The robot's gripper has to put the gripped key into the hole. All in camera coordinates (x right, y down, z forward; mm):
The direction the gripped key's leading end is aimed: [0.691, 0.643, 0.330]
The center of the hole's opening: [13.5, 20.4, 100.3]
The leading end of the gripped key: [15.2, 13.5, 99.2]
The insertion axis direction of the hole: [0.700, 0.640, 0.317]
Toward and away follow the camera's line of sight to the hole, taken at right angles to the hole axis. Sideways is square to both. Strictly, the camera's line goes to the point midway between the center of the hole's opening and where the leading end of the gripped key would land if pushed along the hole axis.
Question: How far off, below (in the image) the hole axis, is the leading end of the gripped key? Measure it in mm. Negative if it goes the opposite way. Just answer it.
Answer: -6.3

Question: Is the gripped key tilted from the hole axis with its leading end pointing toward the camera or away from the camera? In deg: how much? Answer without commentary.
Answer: Away, 0.8 deg

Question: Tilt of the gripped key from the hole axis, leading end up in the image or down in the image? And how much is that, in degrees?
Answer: Down, 0.4 deg
